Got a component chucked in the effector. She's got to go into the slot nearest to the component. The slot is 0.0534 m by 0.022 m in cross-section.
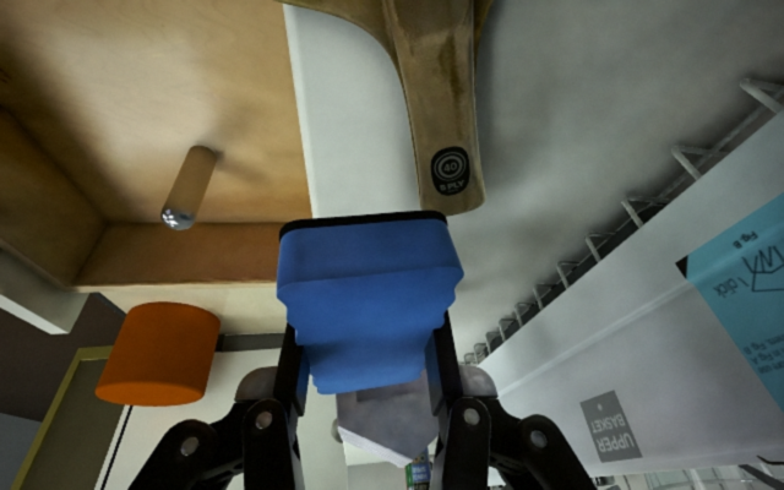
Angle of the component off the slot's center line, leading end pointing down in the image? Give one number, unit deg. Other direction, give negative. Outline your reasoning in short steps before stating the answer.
Leading end at (368, 367)
50 mm back along its center line: (369, 327)
If it were straight, that would be at (371, 331)
The difference has a component of 3.4 px up in the image
At about 2.32 px/mm, that's 3.4 / 2.32 = 1.5 mm
Its back end leans asin(1.5 / 50) = 2° that way, so its leading end points down in the image
Answer: 2

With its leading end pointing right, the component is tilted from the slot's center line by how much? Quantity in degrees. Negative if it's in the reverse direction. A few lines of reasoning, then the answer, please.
Leading end at (368, 367)
50 mm back along its center line: (369, 327)
If it were straight, that would be at (371, 331)
The difference has a component of 1.9 px left
At about 2.43 px/mm, that's 1.9 / 2.43 = 0.8 mm
Its back end leans asin(0.8 / 50) = 1° that way, so its leading end points right
Answer: 1

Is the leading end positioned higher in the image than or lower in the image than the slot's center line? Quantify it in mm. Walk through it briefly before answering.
Leading end at (368, 367), slot at (398, 376)
Gap along the axis ≈ 30.2 mm
Pushed straight in, it lands at (367, 382)
Its miss has a component of 7.3 px down in the image
Scale that way ≈ 1.71 px/mm
Offset = 7.3 / 1.71 = 4.3 mm
Answer: lower, 4.3 mm

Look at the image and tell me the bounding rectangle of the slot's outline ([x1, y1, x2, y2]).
[353, 352, 444, 402]

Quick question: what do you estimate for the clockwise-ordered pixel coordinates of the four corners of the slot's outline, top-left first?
(353, 364), (435, 352), (444, 388), (356, 402)

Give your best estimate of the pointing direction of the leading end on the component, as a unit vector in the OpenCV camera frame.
[-0.06, 0.62, 0.78]
